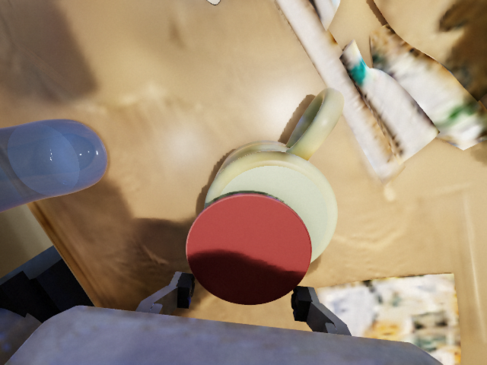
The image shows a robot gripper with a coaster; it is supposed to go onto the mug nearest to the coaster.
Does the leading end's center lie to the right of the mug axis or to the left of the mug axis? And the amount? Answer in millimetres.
Left, 16.3 mm

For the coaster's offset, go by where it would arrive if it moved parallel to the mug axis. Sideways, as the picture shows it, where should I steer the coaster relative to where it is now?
Further right

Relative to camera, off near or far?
Far

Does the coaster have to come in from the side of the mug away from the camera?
Yes

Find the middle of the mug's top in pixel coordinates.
(269, 220)

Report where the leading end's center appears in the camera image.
(248, 251)

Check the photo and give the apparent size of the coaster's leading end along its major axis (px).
124 px

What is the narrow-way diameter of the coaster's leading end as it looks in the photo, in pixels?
108 px

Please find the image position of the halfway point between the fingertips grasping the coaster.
(243, 285)

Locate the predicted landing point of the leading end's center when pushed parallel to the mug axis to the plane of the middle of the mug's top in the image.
(248, 245)
